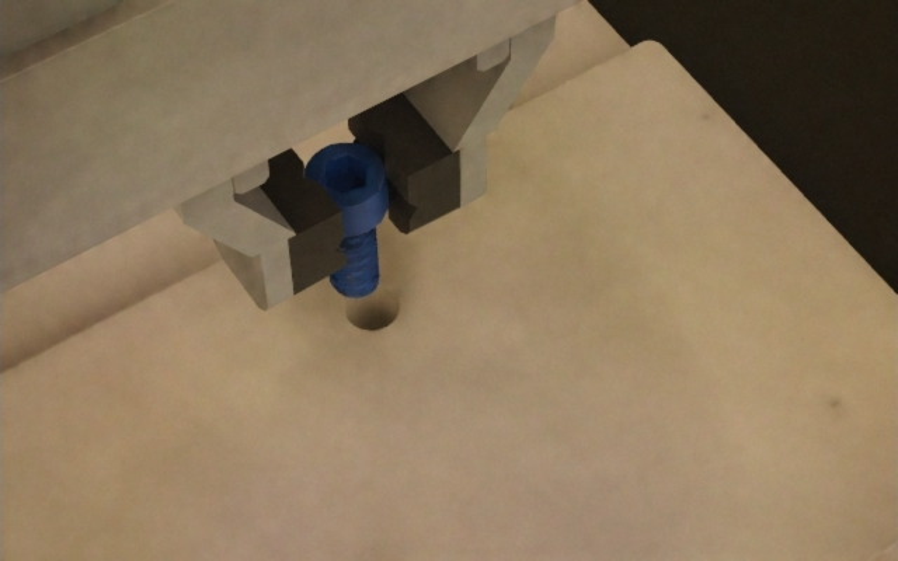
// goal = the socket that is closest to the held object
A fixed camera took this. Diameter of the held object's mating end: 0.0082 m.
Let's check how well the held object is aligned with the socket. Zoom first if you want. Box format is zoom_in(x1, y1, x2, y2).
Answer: zoom_in(150, 120, 420, 390)
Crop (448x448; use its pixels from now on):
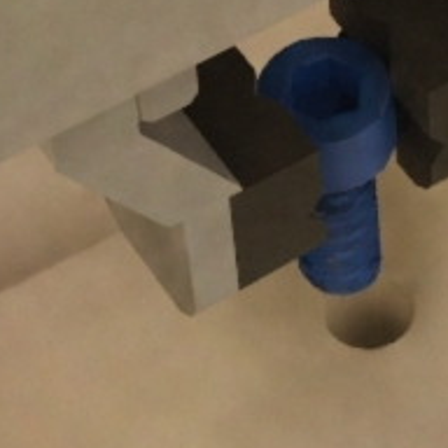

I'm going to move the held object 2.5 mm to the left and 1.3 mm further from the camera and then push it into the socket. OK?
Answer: No. That move goes the wrong way. Shift the held object 2.5 mm to the right and 1.3 mm further from the camera. Then push it straight in.

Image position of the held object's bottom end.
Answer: (340, 262)

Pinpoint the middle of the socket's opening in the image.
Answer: (368, 309)

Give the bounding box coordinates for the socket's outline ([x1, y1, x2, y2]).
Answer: [324, 272, 413, 346]

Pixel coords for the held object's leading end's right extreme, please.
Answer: (381, 259)

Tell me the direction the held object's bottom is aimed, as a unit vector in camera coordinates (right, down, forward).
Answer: [0.03, 0.57, 0.82]

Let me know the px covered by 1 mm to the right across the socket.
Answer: 9.9

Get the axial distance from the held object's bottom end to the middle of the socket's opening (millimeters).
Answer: 10.5 mm

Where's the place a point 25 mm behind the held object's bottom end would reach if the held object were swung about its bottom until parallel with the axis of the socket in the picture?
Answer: (328, 109)

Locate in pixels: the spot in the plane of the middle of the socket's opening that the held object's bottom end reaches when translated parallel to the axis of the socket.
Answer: (344, 321)
